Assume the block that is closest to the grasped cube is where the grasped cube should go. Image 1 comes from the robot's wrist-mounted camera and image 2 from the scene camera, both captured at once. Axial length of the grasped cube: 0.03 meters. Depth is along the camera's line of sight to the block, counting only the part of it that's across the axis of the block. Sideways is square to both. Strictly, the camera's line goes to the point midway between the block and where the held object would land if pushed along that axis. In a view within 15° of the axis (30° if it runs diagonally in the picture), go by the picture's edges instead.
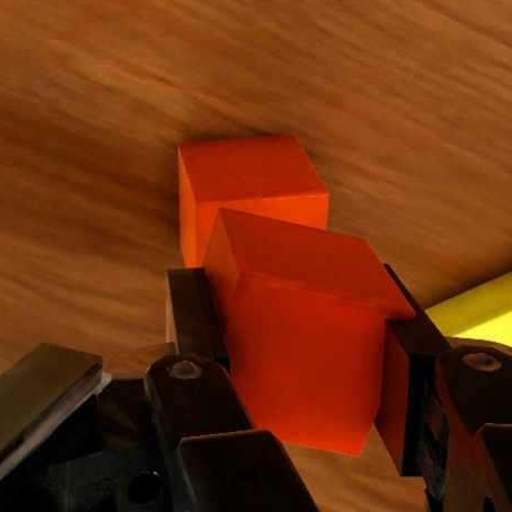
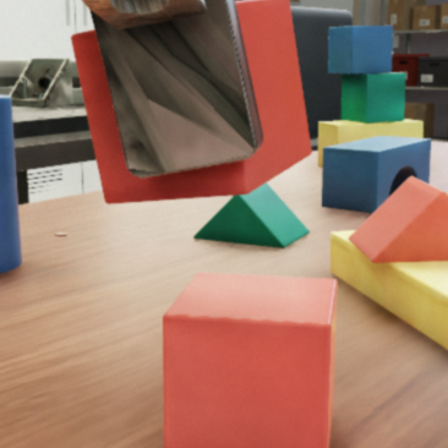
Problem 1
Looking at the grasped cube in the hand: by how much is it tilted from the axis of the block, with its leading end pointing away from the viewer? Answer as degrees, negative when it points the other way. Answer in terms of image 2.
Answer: 2
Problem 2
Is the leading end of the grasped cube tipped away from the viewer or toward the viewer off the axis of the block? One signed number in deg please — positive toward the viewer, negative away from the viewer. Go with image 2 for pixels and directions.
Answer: -2
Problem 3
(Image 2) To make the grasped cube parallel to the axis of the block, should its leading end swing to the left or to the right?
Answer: Left
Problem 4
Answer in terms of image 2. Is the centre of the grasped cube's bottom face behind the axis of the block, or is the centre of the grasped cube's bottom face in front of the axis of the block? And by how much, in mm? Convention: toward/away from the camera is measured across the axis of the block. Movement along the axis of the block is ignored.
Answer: In front, 1.8 mm
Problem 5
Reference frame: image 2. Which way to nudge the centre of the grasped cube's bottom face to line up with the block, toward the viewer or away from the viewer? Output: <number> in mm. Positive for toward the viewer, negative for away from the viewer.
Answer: -1.8
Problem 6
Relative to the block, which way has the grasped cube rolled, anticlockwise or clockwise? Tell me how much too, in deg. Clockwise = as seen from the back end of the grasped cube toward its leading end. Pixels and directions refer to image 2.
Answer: Clockwise, 17 degrees
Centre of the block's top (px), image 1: (261, 255)
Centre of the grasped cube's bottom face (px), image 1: (271, 288)
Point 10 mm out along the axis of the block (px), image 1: (271, 281)
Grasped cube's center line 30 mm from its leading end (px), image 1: (302, 368)
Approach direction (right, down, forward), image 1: [-0.04, -0.48, 0.87]
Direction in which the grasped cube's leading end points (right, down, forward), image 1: [0.03, -0.34, 0.94]
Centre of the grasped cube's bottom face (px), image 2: (212, 179)
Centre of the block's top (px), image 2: (255, 294)
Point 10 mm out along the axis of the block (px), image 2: (255, 244)
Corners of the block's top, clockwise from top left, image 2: (195, 270), (338, 277), (331, 325), (161, 315)
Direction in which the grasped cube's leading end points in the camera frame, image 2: [0.19, 0.96, 0.21]
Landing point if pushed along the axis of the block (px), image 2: (213, 297)
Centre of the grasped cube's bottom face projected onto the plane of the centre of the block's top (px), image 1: (248, 227)
